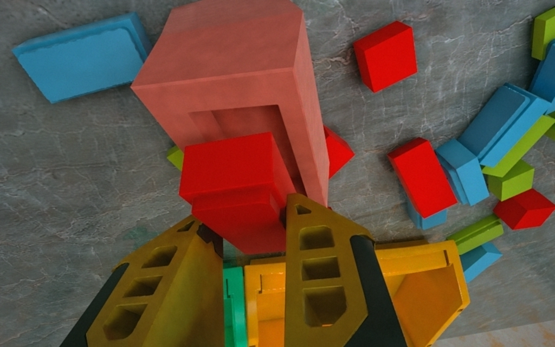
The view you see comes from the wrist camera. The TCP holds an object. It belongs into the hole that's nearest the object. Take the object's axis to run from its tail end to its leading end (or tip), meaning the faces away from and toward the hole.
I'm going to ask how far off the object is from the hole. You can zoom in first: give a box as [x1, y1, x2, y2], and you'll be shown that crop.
[130, 40, 360, 270]
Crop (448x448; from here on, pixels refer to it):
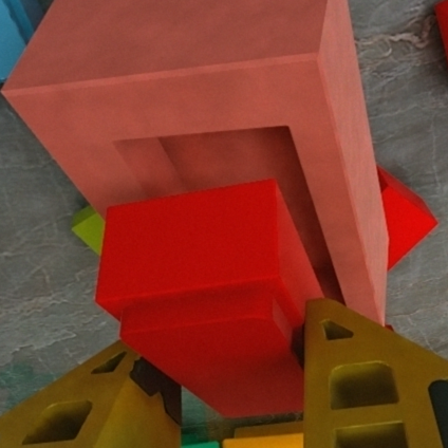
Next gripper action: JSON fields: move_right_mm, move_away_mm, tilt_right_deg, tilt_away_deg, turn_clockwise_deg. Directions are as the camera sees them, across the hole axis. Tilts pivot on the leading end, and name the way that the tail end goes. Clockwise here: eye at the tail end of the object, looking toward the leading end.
{"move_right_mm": 0.0, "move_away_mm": 3.7, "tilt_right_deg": -10, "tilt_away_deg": -2, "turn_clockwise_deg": -1}
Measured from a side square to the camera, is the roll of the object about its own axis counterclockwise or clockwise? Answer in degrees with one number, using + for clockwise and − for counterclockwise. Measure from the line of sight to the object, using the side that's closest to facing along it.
-17
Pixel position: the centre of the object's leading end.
[241, 273]
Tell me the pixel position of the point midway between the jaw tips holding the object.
[237, 298]
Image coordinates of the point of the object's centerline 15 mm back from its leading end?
[241, 336]
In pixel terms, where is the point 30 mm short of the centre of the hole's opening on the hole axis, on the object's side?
[224, 354]
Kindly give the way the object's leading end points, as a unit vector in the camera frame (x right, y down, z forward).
[-0.04, -0.87, 0.49]
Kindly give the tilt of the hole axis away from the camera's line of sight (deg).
56
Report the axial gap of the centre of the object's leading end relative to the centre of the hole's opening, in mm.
12.0
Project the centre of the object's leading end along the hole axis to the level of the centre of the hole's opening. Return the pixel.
[250, 230]
